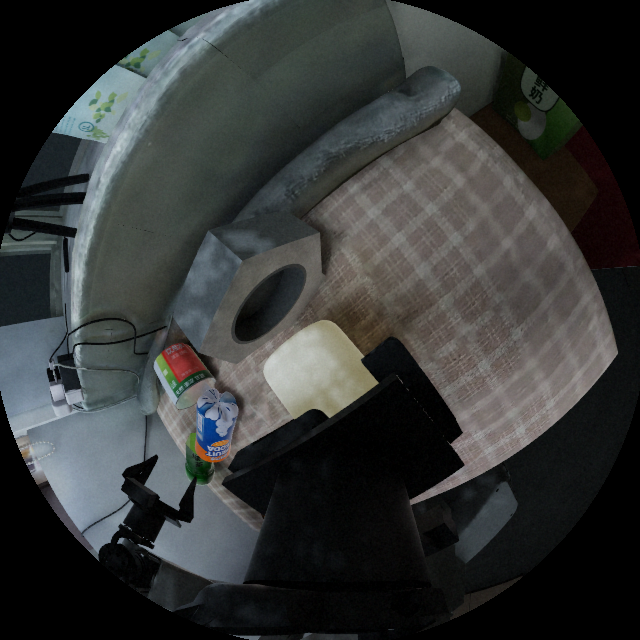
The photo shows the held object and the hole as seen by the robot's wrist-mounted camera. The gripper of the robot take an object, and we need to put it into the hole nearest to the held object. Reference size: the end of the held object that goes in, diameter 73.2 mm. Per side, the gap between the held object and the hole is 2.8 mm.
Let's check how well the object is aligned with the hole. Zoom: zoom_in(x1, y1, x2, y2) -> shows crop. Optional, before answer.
zoom_in(180, 230, 380, 430)
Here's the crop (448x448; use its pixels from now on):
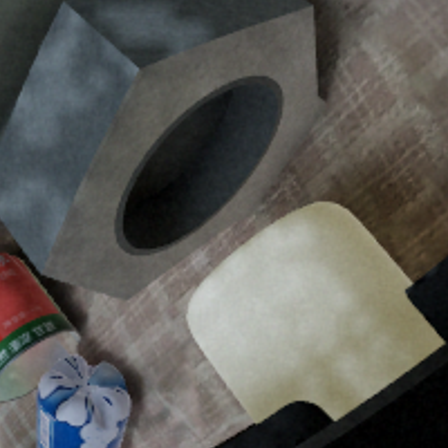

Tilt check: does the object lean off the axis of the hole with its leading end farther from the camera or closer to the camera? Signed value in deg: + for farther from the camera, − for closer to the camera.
1

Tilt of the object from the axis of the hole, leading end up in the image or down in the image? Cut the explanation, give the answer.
up

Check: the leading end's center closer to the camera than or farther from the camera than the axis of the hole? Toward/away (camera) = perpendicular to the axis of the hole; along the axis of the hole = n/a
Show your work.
Leading end at (259,258), hole at (205,171)
Gap along the axis ≈ 37.0 mm
Pushed straight in, it lands at (191,194)
Its miss has a component of 5.9 px farther from the camera
Scale that way ≈ 1.05 px/mm
Offset = 5.9 / 1.05 = 5.6 mm
=> farther
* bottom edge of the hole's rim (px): (135,248)
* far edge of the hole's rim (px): (229,197)
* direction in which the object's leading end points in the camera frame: [-0.62, -0.75, 0.25]
